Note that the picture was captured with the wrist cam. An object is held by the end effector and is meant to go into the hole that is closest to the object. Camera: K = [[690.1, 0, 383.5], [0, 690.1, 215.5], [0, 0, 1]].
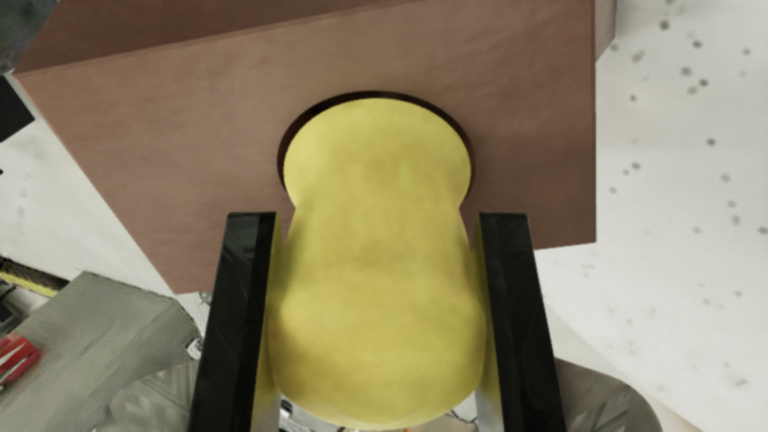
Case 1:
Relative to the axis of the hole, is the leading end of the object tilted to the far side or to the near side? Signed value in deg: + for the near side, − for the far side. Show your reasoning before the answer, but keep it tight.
If it were straight, the object would be seen about 44° from end-on
It's seen about 39° from end-on
Its tail end leans 44 - 39 = 5° to the near side, so its leading end points to the far side
Answer: -5

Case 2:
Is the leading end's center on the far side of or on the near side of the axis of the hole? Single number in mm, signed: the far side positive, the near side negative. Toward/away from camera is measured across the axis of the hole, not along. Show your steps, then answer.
Leading end at (377, 175), hole at (376, 171)
Gap along the axis ≈ 2.0 mm
Pushed straight in, it lands at (377, 168)
Its miss has a component of 2.8 px to the near side
Scale that way ≈ 3.88 px/mm
Offset = 2.8 / 3.88 = 0.7 mm
Answer: -0.7

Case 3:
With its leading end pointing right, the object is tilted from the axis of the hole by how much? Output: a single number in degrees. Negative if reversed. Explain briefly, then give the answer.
Leading end at (377, 175)
30 mm back along its center line: (377, 299)
If it were straight, that would be at (371, 309)
The difference has a component of 5.3 px right
At about 6.47 px/mm, that's 5.3 / 6.47 = 0.8 mm
Its tail end leans asin(0.8 / 30) = 2° that way, so its leading end points left
Answer: -2
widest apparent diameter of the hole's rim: 199 px
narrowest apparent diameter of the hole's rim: 145 px
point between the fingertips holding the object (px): (377, 245)
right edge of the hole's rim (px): (475, 175)
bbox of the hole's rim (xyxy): [277, 90, 475, 236]
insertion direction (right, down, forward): [0.02, -0.73, 0.68]
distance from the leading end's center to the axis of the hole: 0.7 mm
